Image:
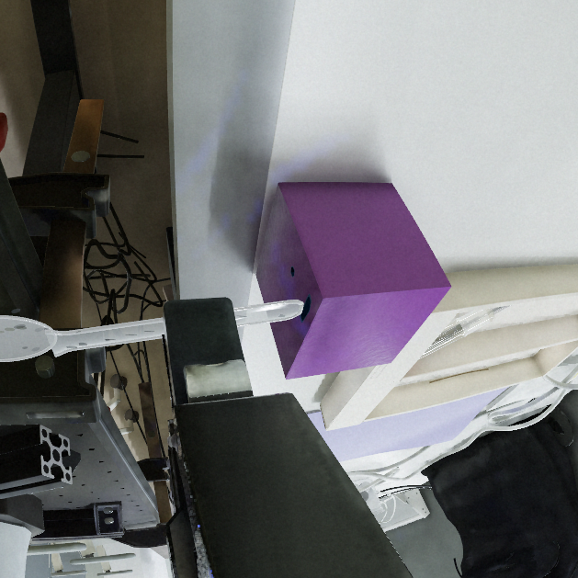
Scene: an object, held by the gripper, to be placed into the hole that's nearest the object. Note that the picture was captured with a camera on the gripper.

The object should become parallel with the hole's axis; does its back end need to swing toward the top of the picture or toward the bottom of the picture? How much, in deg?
Up, 0.5 degrees

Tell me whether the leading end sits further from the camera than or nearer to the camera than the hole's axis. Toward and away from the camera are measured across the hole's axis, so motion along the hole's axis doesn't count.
Nearer

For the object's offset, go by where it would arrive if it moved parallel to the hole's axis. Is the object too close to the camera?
Yes.

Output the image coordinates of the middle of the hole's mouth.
(305, 309)

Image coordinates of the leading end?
(302, 309)

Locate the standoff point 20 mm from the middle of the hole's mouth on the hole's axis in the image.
(250, 315)

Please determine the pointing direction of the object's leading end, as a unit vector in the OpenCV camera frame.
[0.97, -0.12, 0.22]

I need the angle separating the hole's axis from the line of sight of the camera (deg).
69.1 degrees

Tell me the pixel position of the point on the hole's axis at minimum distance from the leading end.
(298, 310)

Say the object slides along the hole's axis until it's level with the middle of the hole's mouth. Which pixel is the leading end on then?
(309, 308)
